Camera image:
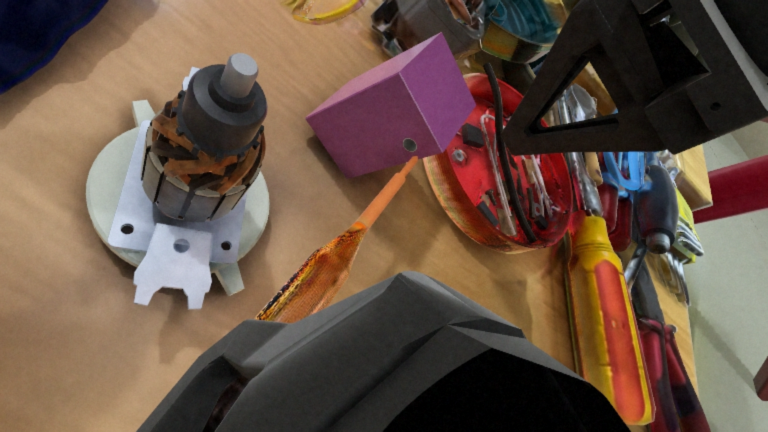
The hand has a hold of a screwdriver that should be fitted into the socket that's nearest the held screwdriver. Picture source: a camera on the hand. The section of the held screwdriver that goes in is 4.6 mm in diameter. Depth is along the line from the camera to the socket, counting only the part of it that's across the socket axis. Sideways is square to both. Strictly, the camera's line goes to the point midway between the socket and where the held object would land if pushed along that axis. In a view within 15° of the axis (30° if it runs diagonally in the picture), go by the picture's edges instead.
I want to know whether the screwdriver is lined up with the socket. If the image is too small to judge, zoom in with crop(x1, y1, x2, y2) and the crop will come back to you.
crop(350, 120, 450, 220)
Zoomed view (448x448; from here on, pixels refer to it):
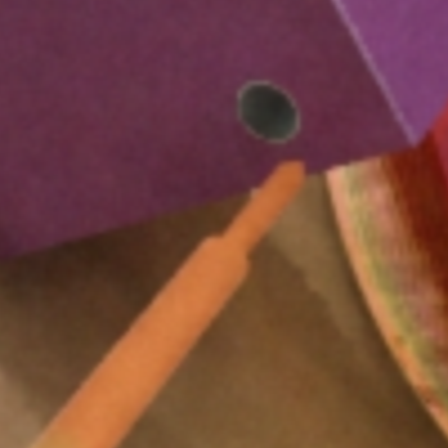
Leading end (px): (299, 164)
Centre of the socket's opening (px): (267, 112)
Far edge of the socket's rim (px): (253, 131)
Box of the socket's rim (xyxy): [238, 83, 297, 140]
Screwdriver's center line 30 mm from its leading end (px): (135, 369)
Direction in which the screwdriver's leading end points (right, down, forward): [0.46, -0.61, 0.64]
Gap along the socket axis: 2.3 mm
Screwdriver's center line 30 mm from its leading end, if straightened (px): (132, 383)
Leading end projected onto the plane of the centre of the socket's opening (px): (311, 149)
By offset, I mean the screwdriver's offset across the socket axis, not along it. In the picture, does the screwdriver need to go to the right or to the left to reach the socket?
It needs to go to the left.
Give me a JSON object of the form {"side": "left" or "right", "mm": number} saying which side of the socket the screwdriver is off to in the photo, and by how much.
{"side": "right", "mm": 4.9}
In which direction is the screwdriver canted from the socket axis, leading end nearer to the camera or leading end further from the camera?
Further
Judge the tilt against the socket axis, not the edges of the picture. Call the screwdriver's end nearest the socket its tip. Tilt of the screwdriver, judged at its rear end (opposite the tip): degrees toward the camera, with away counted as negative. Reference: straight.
3°
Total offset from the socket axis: 4.9 mm
